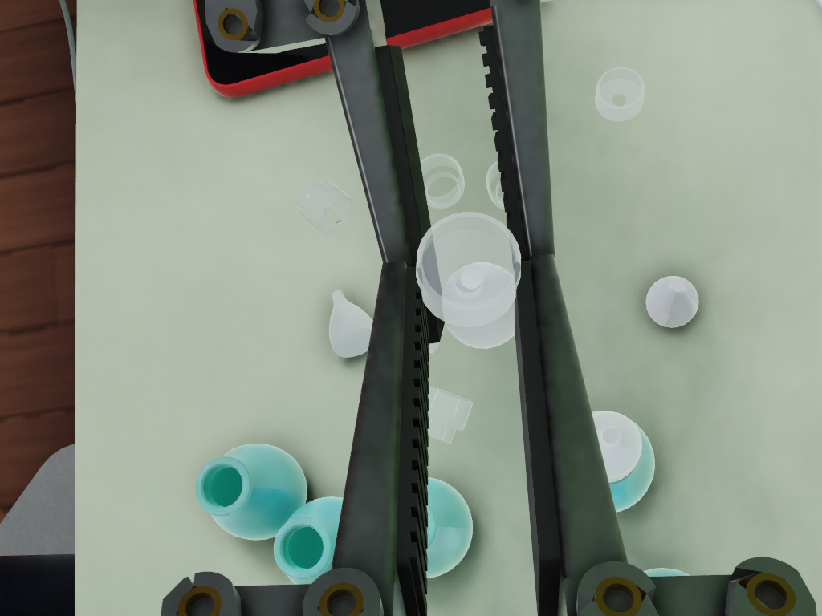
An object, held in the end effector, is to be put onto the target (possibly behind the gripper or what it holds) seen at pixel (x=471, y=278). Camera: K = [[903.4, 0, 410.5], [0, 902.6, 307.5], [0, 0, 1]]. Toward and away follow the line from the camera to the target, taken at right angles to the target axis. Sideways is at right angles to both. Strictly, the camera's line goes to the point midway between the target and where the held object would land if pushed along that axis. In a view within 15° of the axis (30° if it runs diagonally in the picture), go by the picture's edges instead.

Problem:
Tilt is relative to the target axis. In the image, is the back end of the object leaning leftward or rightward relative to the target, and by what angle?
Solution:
Rightward, 7°

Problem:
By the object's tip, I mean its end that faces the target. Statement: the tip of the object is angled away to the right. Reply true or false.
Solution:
false

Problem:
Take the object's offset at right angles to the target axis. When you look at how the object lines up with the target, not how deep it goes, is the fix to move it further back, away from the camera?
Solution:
Yes

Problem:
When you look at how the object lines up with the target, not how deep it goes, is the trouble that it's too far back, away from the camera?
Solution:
No

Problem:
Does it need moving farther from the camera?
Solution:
Yes.
